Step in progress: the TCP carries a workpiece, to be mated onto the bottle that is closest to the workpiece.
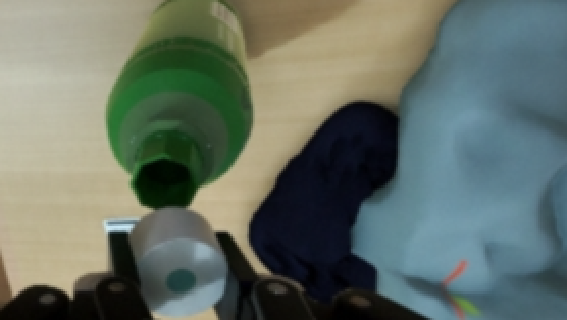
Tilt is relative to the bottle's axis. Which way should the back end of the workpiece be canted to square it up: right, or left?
It should be canted left.
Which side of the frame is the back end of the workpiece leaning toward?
Right
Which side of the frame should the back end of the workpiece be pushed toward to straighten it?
Left
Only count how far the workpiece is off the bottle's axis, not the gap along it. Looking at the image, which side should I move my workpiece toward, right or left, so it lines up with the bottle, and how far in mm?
Left, 5.4 mm
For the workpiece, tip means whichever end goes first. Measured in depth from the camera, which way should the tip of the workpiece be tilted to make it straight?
Toward the camera
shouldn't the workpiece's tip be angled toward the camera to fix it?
yes
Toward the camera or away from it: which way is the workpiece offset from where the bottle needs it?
Away
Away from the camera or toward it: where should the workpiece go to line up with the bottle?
Toward it
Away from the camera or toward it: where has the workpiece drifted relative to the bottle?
Away from it
